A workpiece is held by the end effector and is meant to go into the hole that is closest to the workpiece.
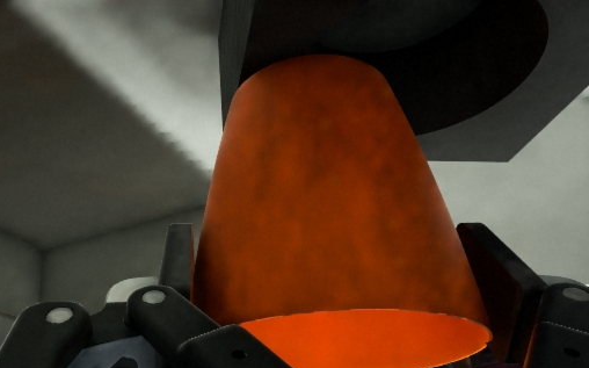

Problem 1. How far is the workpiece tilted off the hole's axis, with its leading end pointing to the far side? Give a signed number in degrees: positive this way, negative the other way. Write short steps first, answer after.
If it were straight, the workpiece would be seen about 55° from end-on
It's seen about 54° from end-on
Its rear end leans 55 - 54 = 1° to the near side, so its leading end points to the far side
So: 1
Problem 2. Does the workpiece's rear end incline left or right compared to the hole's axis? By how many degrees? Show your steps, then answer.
Leading end at (308, 106)
50 mm back along its center line: (322, 251)
If it were straight, that would be at (326, 251)
The difference has a component of 3.7 px left
At about 3.55 px/mm, that's 3.7 / 3.55 = 1.0 mm
Its rear end leans asin(1.0 / 50) = 1° that way, so its leading end points right
So: 1° left
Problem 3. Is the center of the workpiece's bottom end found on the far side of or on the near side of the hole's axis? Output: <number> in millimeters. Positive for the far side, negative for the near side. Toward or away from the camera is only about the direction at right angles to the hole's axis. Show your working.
Leading end at (308, 106), hole at (415, 73)
Gap along the axis ≈ 2.5 mm
Pushed straight in, it lands at (307, 100)
Its miss has a component of 2.7 px to the far side
Scale that way ≈ 1.93 px/mm
Offset = 2.7 / 1.93 = 1.4 mm
So: 1.4
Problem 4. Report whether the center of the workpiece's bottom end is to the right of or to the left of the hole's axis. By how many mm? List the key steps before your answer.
Leading end at (308, 106), hole at (415, 73)
Gap along the axis ≈ 2.5 mm
Pushed straight in, it lands at (307, 100)
Its miss has a component of 110.7 px left
Scale that way ≈ 3.33 px/mm
Offset = 110.7 / 3.33 = 33.2 mm
So: 33.2 mm left
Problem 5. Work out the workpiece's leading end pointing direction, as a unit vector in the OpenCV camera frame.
[-0.01, -0.91, 0.42]
